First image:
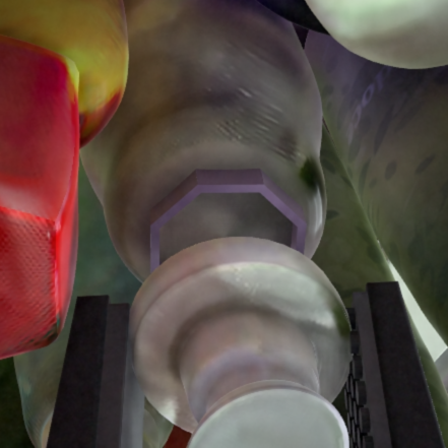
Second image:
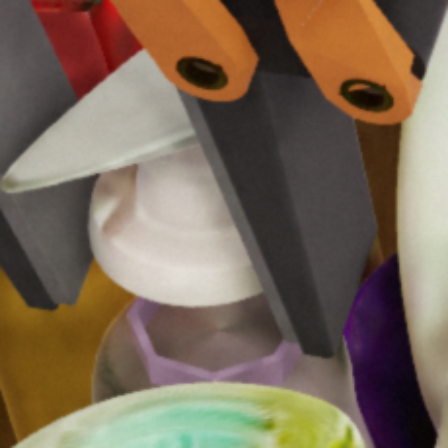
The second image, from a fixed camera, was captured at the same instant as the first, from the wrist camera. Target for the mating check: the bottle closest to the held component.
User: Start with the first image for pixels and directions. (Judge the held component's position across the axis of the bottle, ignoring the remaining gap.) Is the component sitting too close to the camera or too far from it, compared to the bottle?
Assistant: Too far
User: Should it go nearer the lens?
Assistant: Yes
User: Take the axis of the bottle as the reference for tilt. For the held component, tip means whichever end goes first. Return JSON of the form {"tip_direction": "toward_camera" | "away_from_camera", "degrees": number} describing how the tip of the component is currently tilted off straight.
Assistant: {"tip_direction": "away_from_camera", "degrees": 2}
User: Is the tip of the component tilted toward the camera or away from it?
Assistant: away
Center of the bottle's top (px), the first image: (228, 252)
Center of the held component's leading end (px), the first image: (235, 326)
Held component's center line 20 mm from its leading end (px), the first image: (248, 419)
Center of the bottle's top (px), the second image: (219, 313)
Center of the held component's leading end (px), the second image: (202, 234)
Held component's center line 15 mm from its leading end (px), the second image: (194, 150)
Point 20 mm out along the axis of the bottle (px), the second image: (207, 210)
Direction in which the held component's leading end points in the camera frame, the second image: [0.07, 0.67, 0.74]
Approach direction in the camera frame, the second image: [0.09, 0.64, 0.76]
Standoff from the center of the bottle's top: 17.0 mm
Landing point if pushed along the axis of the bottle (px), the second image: (212, 320)
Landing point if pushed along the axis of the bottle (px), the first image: (226, 261)
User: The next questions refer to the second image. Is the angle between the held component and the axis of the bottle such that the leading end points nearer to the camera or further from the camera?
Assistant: Nearer
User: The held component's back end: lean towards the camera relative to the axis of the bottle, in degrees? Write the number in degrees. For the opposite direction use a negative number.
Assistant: -2
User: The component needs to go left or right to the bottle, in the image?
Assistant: Right
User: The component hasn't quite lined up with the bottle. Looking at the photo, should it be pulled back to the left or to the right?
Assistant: It should be pulled back to the right.
